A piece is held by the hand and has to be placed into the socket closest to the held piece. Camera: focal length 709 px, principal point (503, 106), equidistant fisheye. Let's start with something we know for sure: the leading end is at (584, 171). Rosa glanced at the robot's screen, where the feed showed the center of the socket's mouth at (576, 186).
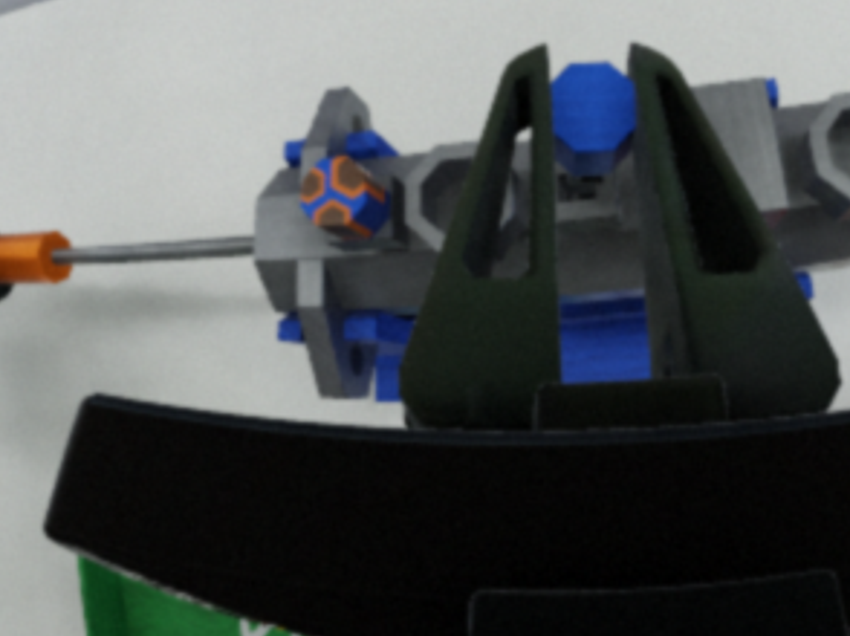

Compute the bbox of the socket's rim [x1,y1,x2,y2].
[556, 169, 596, 202]
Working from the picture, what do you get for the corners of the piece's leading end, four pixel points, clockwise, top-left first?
(566, 159), (601, 157), (603, 183), (567, 185)
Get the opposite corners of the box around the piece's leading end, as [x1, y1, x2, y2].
[566, 157, 603, 185]
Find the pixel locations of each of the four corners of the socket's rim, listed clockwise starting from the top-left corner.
(556, 174), (594, 169), (596, 198), (558, 202)
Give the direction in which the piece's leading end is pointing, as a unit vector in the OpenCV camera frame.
[0.08, 0.35, 0.93]
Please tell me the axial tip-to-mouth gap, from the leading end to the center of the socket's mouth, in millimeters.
3.1
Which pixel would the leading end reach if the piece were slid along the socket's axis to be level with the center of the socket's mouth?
(586, 175)
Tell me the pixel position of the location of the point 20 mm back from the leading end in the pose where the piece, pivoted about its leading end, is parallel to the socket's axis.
(574, 142)
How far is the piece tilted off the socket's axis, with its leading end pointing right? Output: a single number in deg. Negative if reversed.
-7
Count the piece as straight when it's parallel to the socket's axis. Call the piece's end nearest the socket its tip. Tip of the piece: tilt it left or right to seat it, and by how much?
Right by 7°
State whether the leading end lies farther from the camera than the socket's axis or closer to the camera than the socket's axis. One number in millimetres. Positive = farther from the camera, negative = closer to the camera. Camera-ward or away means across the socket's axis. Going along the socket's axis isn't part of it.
+1.6
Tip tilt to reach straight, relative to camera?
4° toward the camera.
